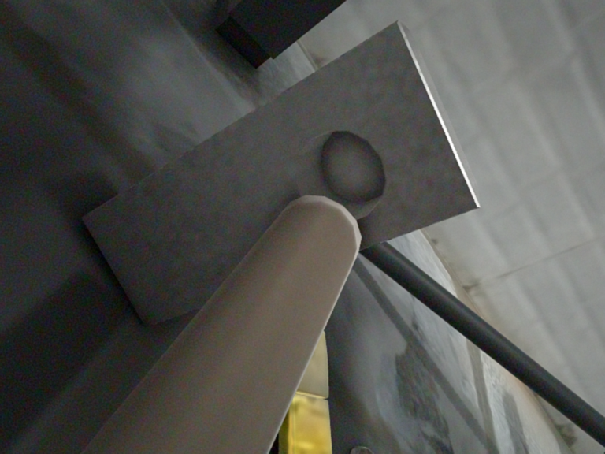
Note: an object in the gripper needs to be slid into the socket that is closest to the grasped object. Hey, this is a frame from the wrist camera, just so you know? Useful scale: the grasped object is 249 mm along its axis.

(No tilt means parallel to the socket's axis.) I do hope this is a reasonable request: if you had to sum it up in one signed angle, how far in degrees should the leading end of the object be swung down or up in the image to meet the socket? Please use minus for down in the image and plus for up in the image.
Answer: -14°
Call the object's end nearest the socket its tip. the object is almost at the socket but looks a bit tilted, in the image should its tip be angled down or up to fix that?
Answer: its tip should be angled down.
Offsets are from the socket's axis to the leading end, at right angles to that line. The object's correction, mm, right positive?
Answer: 4.5 mm
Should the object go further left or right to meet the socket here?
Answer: right
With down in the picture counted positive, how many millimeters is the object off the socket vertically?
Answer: 16.5 mm
